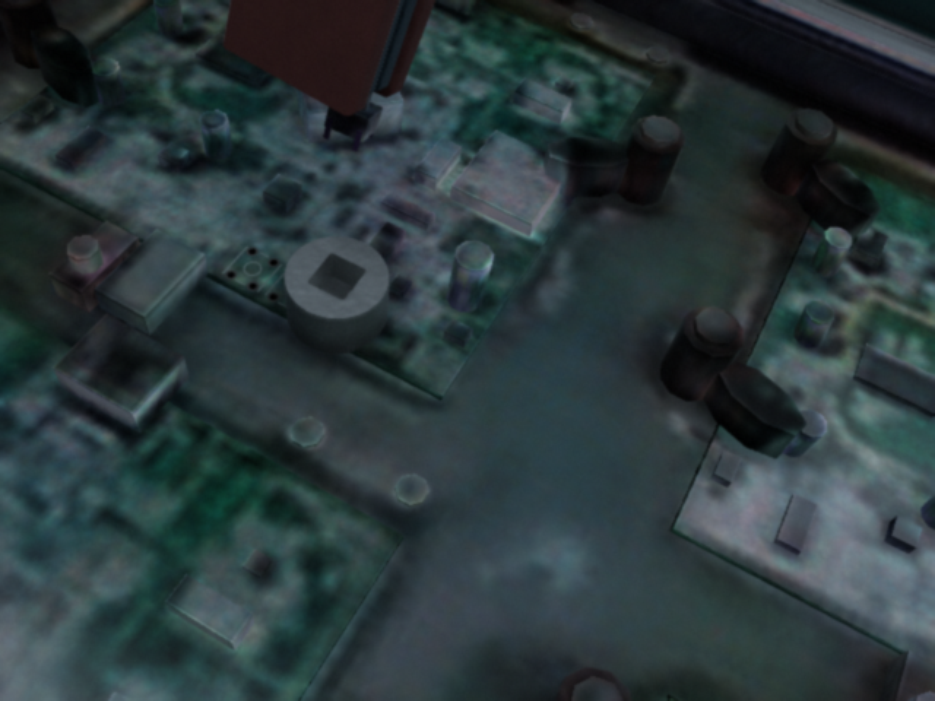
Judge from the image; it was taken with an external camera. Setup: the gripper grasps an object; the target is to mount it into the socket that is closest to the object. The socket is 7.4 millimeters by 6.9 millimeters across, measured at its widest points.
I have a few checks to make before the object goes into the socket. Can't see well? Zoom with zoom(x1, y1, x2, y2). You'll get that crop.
zoom(170, 80, 480, 390)
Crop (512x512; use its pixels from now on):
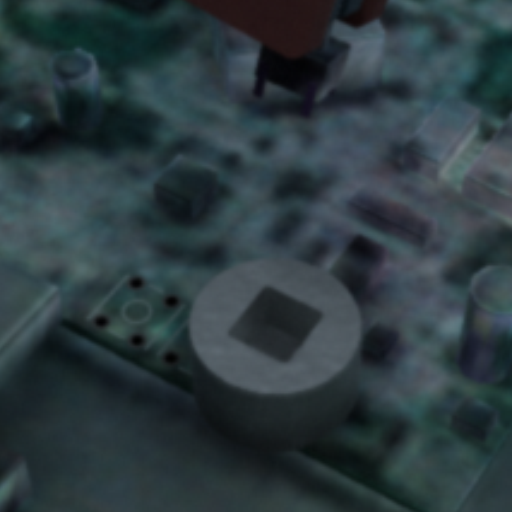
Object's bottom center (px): x=294, y=94
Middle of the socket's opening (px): x=275, y=323
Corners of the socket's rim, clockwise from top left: x=266, y=284, x=325, y=313, x=285, y=364, x=225, y=334
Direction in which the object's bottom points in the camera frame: [-0.31, 0.77, 0.56]
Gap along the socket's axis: 24.8 mm
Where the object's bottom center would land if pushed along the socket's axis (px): x=293, y=275
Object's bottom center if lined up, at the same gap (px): x=273, y=145
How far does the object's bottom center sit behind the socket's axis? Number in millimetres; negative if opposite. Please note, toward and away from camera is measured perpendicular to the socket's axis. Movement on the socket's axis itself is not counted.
6.2
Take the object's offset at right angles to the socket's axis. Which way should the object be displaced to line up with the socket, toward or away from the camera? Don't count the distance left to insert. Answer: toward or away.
toward
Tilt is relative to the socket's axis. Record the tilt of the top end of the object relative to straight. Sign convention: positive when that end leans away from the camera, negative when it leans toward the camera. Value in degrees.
19°
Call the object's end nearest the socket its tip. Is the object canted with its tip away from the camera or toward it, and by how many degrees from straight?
Tip toward the camera, 19°
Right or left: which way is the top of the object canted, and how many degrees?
Right, 14 degrees
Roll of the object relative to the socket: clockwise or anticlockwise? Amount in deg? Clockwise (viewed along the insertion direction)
8° anticlockwise
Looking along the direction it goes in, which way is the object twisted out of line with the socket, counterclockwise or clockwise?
It's twisted 8° counterclockwise out of line.
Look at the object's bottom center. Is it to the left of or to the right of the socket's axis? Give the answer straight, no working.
Right
